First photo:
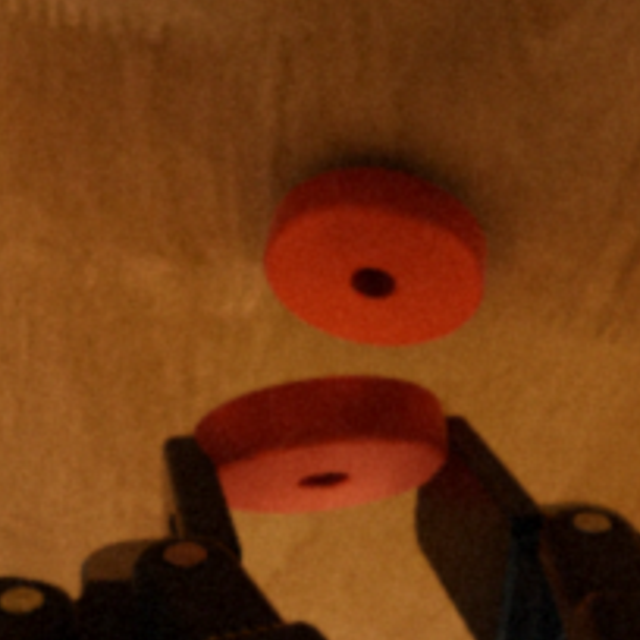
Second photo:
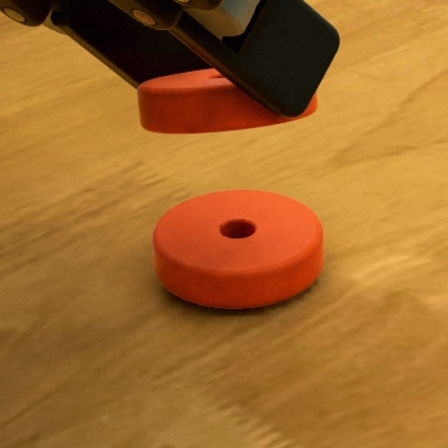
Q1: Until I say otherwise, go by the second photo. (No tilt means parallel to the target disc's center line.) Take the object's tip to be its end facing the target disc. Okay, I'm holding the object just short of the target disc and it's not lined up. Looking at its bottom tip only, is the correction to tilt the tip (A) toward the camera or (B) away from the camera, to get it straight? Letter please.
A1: B
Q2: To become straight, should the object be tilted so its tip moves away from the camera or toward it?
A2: It should be tilted so its tip moves away from the camera.
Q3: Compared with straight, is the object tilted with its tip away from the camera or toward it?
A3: It's tilted with its tip toward the camera.
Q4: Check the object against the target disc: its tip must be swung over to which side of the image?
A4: Left
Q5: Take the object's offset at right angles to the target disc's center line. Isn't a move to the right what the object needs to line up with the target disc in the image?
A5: Yes
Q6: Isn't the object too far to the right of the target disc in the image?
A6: No
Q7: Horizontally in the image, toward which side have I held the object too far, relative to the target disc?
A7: The left.
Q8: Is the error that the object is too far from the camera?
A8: No
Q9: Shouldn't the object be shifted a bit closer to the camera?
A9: No
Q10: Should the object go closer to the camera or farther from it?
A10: Farther
